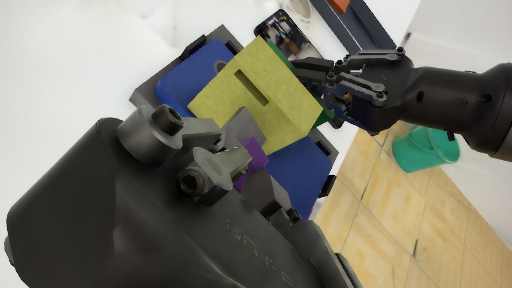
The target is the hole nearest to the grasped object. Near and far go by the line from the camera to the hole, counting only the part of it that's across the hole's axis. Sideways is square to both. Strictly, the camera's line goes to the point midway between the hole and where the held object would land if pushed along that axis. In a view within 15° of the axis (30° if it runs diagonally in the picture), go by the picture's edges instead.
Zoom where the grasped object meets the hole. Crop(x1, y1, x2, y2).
crop(210, 40, 340, 170)
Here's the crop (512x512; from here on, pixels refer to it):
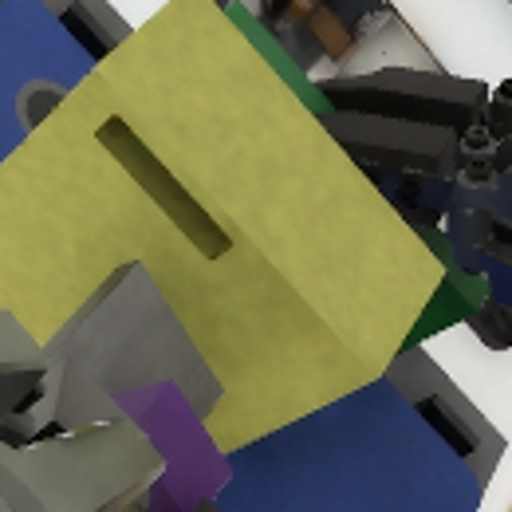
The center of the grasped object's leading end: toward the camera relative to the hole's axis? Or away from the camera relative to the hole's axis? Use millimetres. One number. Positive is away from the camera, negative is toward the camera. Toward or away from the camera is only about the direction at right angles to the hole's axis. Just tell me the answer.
9.0
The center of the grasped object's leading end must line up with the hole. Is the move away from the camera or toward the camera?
Toward
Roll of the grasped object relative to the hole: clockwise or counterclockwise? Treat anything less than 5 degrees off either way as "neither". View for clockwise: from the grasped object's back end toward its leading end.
Clockwise
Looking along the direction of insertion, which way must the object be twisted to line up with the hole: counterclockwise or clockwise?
counterclockwise
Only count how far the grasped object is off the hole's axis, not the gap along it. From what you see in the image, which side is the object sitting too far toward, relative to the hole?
The right
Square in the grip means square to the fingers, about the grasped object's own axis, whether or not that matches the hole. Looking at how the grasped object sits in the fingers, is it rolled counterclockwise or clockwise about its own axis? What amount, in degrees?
13 degrees clockwise
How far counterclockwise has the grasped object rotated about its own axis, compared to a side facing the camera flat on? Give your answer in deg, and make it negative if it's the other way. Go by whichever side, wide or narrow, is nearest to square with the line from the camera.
-25
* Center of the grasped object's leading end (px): (172, 329)
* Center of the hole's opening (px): (164, 189)
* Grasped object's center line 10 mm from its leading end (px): (143, 365)
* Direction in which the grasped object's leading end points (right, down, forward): [0.47, -0.61, 0.64]
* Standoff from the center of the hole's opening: 13.6 mm
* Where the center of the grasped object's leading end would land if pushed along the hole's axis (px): (211, 281)
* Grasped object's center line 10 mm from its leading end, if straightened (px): (142, 366)
